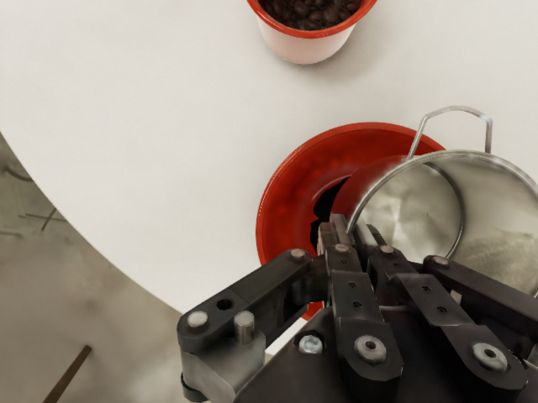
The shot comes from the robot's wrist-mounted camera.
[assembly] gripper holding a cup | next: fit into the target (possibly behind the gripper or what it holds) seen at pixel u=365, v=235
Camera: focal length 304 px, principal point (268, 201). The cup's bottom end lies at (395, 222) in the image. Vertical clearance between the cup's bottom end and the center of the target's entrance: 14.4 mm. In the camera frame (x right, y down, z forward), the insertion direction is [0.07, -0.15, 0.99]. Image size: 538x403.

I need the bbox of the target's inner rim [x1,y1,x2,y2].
[262, 129, 475, 331]

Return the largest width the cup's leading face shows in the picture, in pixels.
136

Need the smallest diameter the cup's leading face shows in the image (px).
126

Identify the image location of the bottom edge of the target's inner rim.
(361, 332)

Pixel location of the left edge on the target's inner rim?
(261, 233)

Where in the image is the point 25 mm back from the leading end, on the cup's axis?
(411, 231)

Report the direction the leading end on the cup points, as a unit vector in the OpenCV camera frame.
[0.05, -0.16, 0.99]

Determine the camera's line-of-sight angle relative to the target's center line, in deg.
20

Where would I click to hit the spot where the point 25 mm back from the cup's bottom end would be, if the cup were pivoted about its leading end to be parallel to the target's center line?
(410, 231)

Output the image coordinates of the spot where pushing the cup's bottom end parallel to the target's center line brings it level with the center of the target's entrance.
(389, 217)

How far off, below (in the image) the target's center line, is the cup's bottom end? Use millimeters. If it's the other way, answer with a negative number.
-13.1

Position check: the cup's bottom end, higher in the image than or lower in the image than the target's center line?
Higher

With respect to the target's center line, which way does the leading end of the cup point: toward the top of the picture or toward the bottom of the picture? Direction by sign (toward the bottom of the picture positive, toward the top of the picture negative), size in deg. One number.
-1

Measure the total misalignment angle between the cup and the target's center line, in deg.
2
